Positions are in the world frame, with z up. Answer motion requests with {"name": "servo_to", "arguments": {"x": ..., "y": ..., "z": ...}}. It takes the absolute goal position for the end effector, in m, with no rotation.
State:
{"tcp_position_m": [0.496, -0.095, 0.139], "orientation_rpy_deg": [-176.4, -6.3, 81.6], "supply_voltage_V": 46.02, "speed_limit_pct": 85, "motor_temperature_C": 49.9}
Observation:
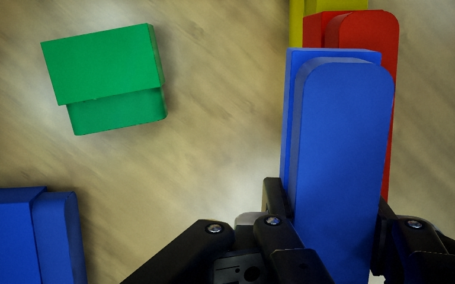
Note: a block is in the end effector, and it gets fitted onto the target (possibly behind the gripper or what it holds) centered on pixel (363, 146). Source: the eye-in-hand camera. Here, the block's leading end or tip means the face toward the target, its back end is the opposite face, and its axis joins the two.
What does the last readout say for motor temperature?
49.9 C
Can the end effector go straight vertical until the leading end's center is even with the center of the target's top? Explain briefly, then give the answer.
Now at [0.496, -0.095, 0.139]
Move by [0.000, 0.000, -0.018]
x: 0.496 + 0.000 = 0.496
y: -0.095 + 0.000 = -0.095
z: 0.139 - 0.018 = 0.121
Answer: {"name": "servo_to", "arguments": {"x": 0.496, "y": -0.095, "z": 0.121}}
